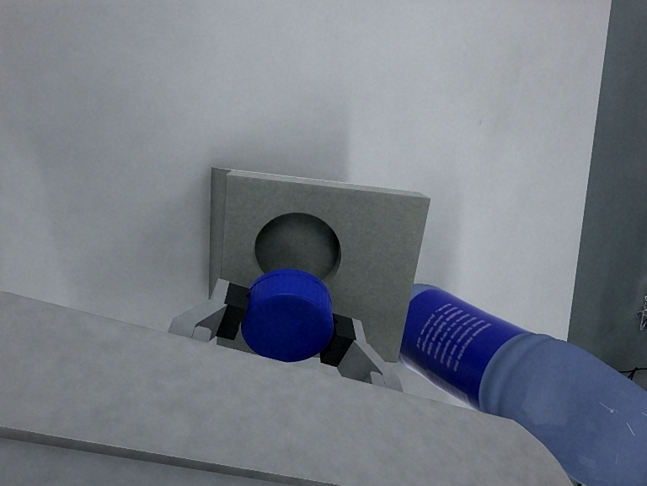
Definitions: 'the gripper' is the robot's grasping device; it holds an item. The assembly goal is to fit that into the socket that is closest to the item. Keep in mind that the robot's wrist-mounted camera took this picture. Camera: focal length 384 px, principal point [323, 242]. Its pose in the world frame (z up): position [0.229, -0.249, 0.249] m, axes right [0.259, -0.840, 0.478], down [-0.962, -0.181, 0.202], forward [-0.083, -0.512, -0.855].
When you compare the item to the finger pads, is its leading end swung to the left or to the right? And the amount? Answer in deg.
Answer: 1° right
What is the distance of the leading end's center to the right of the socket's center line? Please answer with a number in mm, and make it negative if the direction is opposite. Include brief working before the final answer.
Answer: Leading end at [288, 304], socket at [297, 255]
Gap along the axis ≈ 20.8 mm
Pushed straight in, it lands at [288, 286]
Its miss has a component of 8.5 px to the left
Scale that way ≈ 1.96 px/mm
Offset = 8.5 / 1.96 = 4.3 mm
=> -4.3
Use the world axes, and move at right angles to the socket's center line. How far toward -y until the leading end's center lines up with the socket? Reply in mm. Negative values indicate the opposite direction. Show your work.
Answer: Move to the right ≈ 4.3 mm, along [0.25, -0.88, 0.41]
Move further from the camera ≈ -16.9 mm, along [-0.95, -0.30, -0.06]
y: 4.3 × -0.88 + -16.9 × -0.3 = 1.3 mm
=> -1.3
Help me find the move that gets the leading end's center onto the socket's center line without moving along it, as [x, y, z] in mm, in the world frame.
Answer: [17.2, 1.3, 2.8]
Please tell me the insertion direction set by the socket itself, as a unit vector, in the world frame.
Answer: [0.18, -0.37, -0.91]
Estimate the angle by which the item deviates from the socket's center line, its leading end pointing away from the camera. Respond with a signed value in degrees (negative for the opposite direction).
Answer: -13
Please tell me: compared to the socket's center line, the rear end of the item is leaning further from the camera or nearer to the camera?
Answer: further
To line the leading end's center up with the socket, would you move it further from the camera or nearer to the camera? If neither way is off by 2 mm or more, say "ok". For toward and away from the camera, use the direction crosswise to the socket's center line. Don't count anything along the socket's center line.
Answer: nearer
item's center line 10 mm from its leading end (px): [287, 318]
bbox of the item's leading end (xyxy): [244, 268, 331, 336]
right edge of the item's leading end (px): [331, 304]
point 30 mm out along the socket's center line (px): [297, 277]
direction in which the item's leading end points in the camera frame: [-0.06, -0.50, 0.86]
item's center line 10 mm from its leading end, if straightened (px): [287, 314]
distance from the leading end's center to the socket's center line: 17.4 mm
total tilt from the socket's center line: 13°
